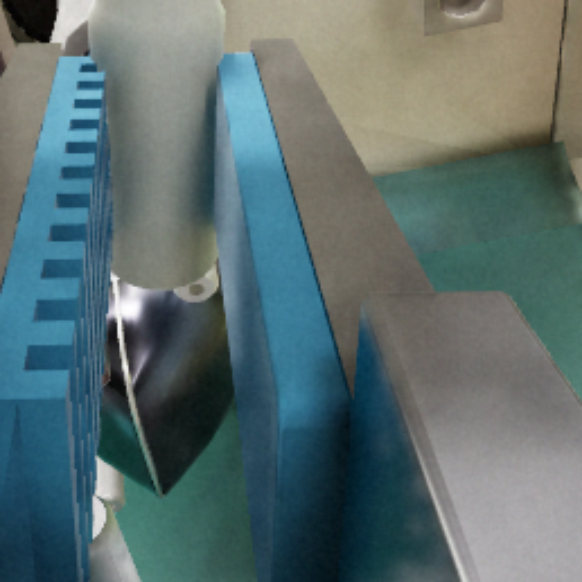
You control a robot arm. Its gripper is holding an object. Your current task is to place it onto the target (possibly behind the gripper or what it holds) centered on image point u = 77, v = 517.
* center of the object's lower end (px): (160, 254)
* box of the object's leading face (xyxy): [102, 218, 217, 293]
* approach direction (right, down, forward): [0.17, 0.71, 0.69]
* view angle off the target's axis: 33 degrees
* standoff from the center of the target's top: 27.3 mm
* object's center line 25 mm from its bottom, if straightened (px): (105, 36)
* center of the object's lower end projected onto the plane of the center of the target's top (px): (202, 419)
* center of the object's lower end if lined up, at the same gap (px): (7, 361)

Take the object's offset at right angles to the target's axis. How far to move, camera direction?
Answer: 6.4 mm toward the camera.

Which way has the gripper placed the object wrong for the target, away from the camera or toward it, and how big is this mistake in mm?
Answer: Away from the camera, 6.4 mm.

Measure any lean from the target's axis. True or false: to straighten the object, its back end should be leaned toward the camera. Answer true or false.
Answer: true

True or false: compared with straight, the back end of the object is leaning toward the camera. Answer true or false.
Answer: false

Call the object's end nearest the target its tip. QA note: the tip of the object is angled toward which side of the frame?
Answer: Left

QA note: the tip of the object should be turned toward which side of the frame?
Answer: Right
